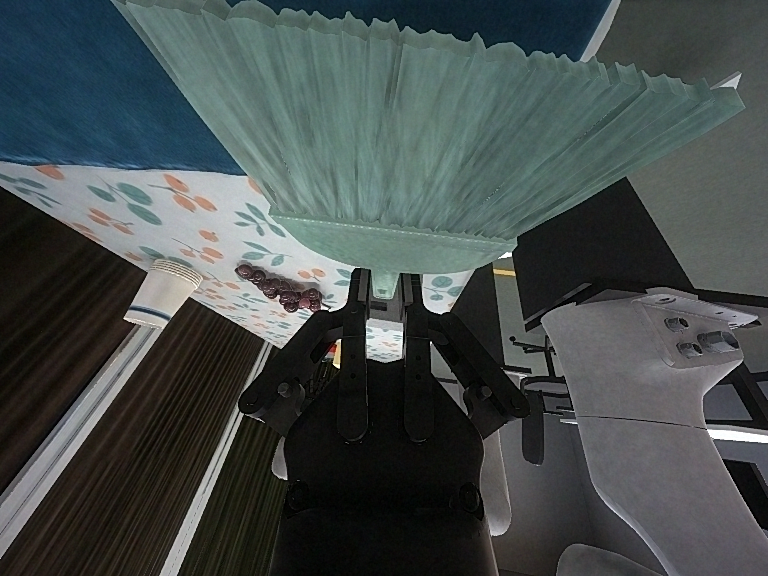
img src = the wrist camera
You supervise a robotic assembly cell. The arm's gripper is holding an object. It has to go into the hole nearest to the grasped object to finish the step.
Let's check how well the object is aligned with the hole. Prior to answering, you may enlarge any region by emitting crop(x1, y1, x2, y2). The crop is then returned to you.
crop(340, 250, 440, 350)
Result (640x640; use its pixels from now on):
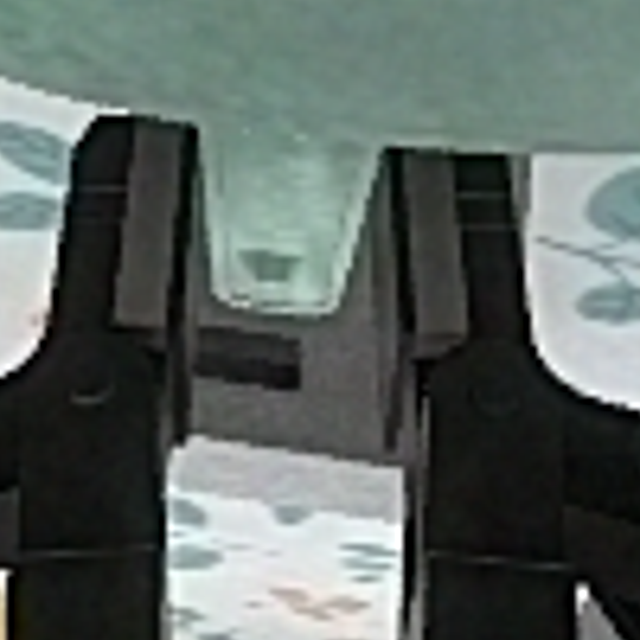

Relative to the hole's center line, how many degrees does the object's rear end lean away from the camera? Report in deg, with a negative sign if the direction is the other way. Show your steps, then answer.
If it were straight, the object would be seen about 27° from end-on
It's seen about 15° from end-on
Its rear end leans 27 - 15 = 12° toward the camera, so its leading end points away from the camera
So: -12
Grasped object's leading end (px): [277, 288]
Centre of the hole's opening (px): [242, 356]
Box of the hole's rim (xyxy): [176, 321, 306, 392]
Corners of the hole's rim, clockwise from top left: [186, 321], [306, 339], [298, 392], [176, 373]
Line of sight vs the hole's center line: 24°

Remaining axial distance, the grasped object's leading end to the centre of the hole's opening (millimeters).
Can't tell exactly from this far: about 15 to 41 mm. A closer look would help.
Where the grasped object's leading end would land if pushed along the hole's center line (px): [266, 360]
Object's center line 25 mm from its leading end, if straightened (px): [289, 208]
